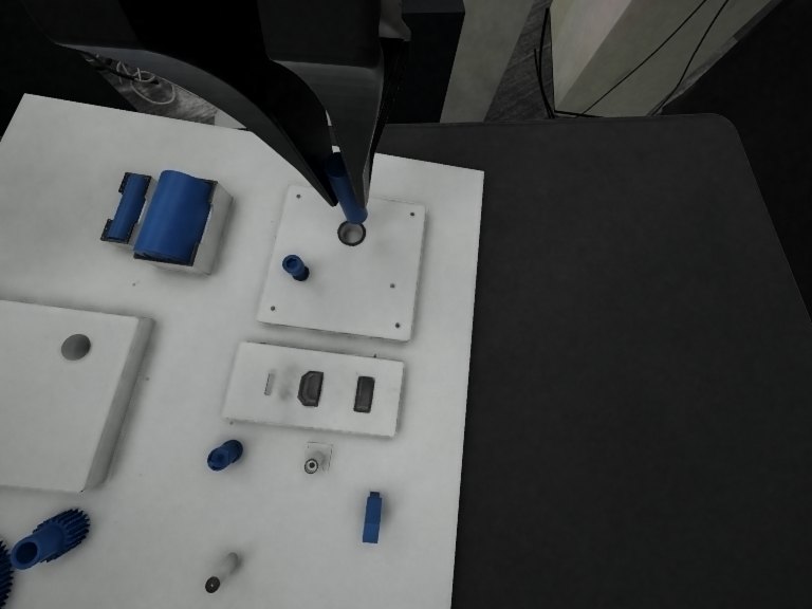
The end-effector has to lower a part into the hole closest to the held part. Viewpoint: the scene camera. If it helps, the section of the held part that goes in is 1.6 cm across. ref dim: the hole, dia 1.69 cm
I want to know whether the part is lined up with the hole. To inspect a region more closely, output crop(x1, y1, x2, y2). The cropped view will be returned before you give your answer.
crop(310, 150, 420, 260)
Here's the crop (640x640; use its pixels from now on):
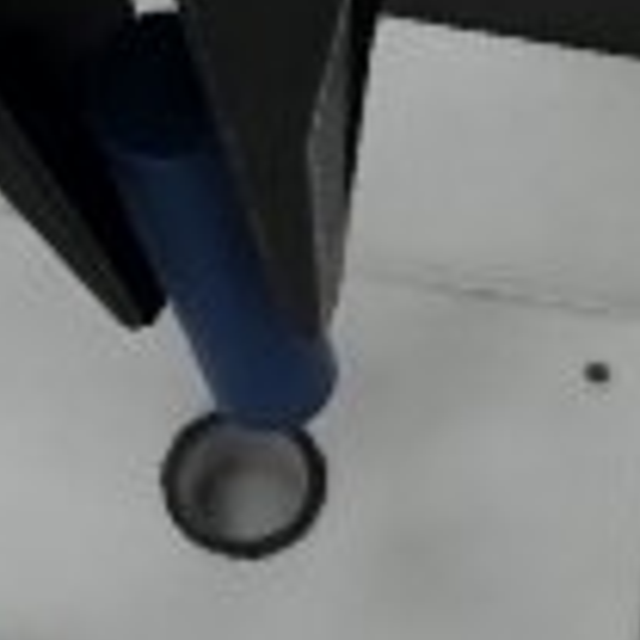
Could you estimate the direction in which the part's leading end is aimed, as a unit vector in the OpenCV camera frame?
[-0.01, 0.18, 0.98]
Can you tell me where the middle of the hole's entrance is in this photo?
(244, 479)
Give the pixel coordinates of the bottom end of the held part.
(272, 374)
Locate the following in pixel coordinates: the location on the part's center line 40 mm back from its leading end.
(198, 159)
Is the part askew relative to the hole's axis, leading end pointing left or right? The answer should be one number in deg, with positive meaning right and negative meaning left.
4.2
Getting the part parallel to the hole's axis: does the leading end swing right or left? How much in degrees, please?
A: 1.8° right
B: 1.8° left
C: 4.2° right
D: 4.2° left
D
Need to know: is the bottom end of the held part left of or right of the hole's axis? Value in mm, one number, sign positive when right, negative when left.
6.6
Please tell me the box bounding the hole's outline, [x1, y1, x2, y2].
[179, 421, 308, 540]
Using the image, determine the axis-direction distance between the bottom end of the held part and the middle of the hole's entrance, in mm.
19.9 mm
